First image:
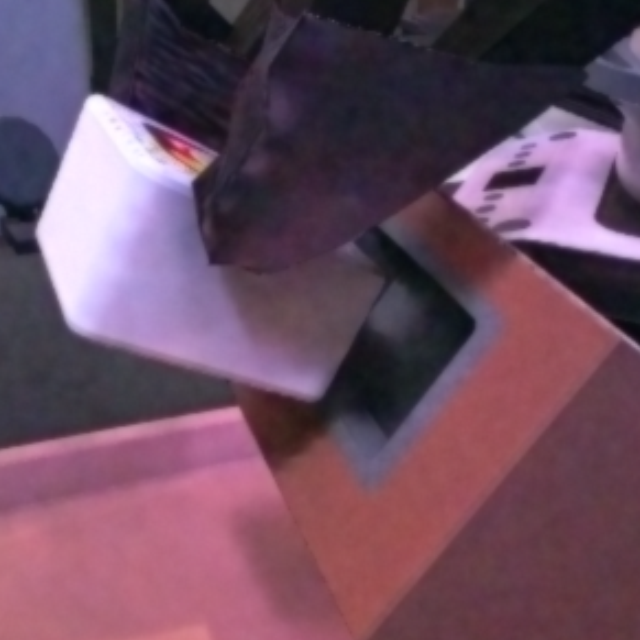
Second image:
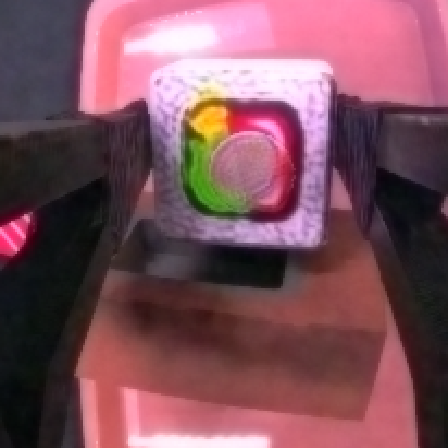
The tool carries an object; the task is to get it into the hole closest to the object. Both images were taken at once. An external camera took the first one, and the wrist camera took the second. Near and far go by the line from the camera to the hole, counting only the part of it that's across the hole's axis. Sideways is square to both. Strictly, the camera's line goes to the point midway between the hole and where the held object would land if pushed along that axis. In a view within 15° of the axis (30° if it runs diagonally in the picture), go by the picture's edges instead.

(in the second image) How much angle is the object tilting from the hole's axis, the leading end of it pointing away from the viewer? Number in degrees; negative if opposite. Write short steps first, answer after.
Leading end at [244, 230]
30 mm back along its center line: [247, 100]
If it were straight, that would be at [246, 105]
The difference has a component of 6.5 px away from the viewer
At about 1.49 px/mm, that's 6.5 / 1.49 = 4.4 mm
Its rear end leans asin(4.4 / 30) = 8° that way, so its leading end points toward the viewer
Answer: -8
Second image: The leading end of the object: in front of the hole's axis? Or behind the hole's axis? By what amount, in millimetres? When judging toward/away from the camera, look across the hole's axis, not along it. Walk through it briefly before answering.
The second image: leading end at [244, 230], hole at [203, 250]
The first image: leading end at [314, 294], hole at [370, 330]
Let g be the gap along the axis, d the offset away from the second image's camera, and s the offset to the right in the second image
s ≈ 9.6 mm
In the second image it looks 4.5 mm out along the axis: 0.83 g + 0.55 d - 0.02 s = 4.5
In the first image it looks -0.4 mm across the axis (down is positive): 1.0 d = -0.4
Solving: g = 5.9 mm, d = -0.4 mm
Answer: In front, 0.4 mm
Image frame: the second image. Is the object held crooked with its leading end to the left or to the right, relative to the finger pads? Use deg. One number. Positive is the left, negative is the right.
1
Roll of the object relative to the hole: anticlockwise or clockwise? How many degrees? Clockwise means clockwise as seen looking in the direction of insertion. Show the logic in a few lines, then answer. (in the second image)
Across its leading end, its midline runs from [168, 224] to [323, 235]
Matched to the hole, that would run from [169, 223] to [323, 236]
So it's rolled about 2° anticlockwise
Answer: Anticlockwise, 2 degrees
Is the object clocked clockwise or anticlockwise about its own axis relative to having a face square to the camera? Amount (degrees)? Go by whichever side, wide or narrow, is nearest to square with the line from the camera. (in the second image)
Clockwise, 6 degrees
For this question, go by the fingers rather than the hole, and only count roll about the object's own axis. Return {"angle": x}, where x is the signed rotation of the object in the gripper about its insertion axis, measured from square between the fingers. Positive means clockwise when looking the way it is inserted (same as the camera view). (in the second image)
{"angle": 7}
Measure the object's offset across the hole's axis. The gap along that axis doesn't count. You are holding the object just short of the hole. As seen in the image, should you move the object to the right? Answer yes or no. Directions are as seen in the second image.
No
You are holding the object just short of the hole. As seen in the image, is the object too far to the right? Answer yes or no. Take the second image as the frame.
Yes
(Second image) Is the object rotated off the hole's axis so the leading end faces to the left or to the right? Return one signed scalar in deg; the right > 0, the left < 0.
-1
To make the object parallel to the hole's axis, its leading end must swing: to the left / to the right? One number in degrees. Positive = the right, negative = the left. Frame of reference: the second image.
1
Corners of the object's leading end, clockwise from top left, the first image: [306, 195], [395, 277], [324, 408], [251, 307]
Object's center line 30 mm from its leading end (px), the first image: [133, 222]
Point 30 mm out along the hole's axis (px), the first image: [205, 231]
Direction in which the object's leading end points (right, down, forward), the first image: [0.82, 0.24, 0.53]
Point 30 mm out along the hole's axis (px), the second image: [201, 131]
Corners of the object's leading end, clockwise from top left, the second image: [178, 209], [322, 218], [323, 255], [156, 242]
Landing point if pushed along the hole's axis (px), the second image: [244, 251]
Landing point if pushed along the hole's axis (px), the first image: [343, 311]
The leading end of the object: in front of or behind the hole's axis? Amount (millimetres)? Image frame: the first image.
Behind, 9.6 mm
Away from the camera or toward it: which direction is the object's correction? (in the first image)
Toward the camera.
